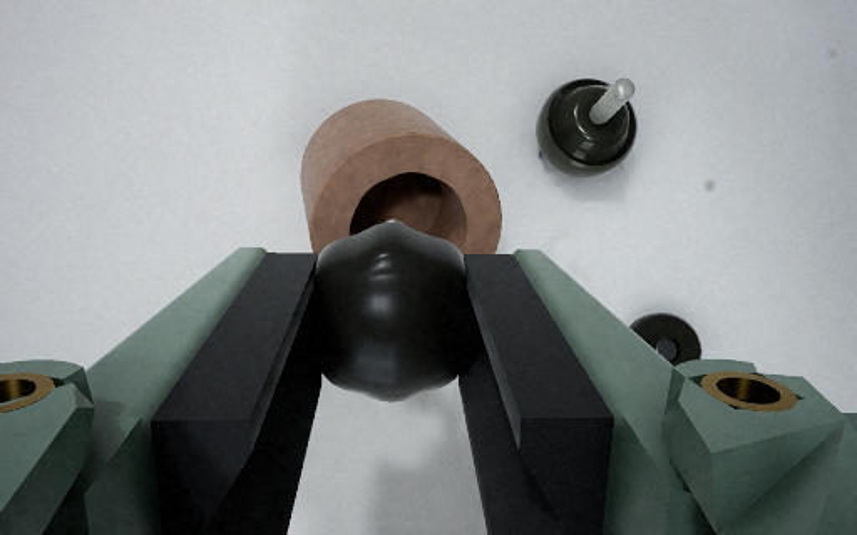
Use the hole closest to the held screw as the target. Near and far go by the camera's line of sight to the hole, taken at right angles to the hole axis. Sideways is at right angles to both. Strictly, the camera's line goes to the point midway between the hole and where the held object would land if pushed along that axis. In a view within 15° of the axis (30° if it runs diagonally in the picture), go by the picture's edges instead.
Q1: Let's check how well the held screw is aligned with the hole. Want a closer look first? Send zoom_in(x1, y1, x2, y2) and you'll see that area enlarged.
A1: zoom_in(280, 90, 570, 380)
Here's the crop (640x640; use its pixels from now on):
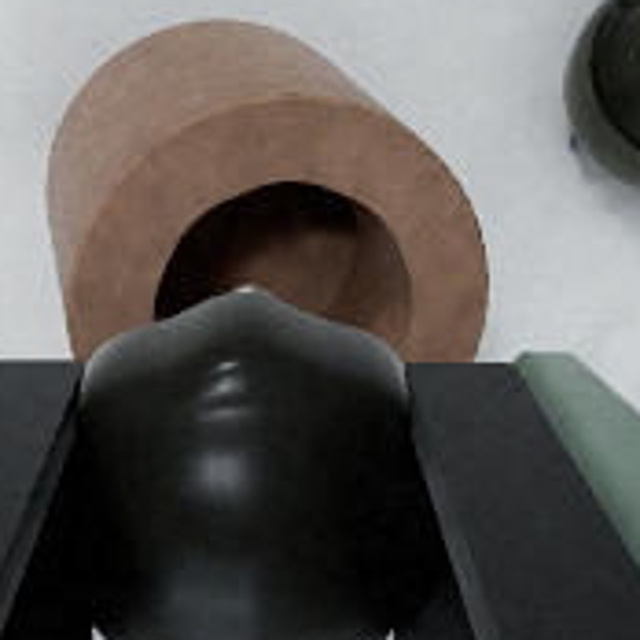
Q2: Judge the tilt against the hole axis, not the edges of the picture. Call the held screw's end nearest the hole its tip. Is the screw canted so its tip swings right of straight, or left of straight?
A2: Right
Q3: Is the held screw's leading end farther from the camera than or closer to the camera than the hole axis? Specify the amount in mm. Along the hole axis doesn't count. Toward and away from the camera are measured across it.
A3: 3.9 mm closer
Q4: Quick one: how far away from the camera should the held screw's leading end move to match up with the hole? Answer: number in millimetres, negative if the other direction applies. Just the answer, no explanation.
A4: 3.9
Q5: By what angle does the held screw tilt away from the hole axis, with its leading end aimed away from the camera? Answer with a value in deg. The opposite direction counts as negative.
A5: -0.3
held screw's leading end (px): (248, 317)
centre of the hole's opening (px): (285, 311)
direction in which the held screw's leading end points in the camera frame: [-0.04, -0.48, 0.88]
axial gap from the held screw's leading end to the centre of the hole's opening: 6.6 mm
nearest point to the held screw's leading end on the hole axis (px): (300, 337)
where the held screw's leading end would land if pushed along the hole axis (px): (236, 291)
